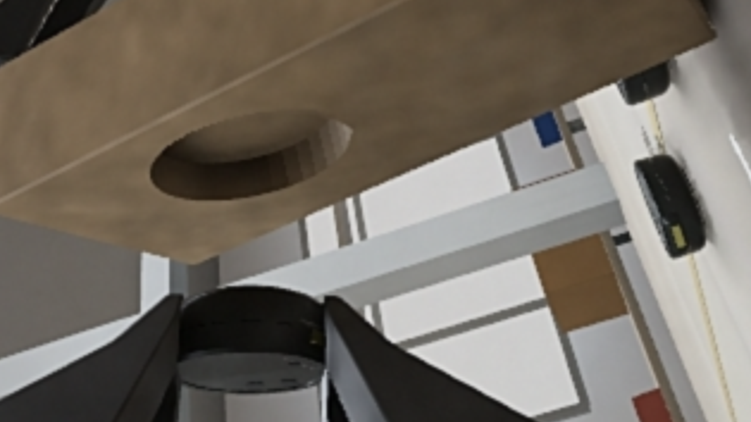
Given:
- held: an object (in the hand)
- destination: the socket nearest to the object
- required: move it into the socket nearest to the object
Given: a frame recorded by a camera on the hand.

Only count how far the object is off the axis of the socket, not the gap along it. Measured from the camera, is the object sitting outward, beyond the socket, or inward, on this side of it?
Outward
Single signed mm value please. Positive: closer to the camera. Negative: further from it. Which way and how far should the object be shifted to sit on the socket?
20.2
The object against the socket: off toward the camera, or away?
away
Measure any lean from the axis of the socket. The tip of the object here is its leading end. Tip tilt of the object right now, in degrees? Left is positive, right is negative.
-11°
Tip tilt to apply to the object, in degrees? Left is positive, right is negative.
+11°
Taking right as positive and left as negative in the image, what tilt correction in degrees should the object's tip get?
-11°
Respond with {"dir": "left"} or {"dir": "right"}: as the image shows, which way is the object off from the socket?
{"dir": "left"}
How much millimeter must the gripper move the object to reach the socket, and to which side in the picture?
5.0 mm to the right
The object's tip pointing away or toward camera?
away
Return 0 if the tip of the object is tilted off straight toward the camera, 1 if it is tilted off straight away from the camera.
1
